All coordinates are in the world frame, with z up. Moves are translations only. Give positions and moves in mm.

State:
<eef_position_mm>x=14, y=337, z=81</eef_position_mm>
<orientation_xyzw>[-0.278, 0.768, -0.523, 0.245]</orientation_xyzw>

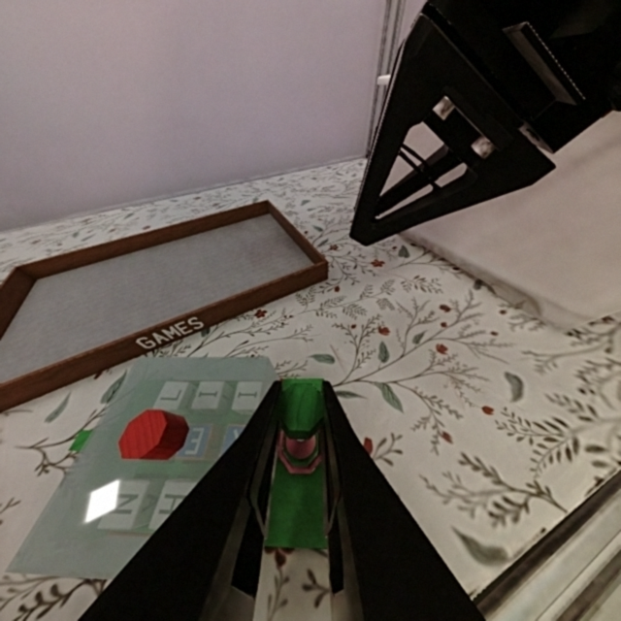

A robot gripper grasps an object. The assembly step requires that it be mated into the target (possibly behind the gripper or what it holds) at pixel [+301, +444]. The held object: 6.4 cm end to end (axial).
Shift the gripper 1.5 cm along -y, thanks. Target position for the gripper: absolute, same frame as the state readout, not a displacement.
x=14, y=322, z=81

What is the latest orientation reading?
[-0.278, 0.768, -0.523, 0.245]
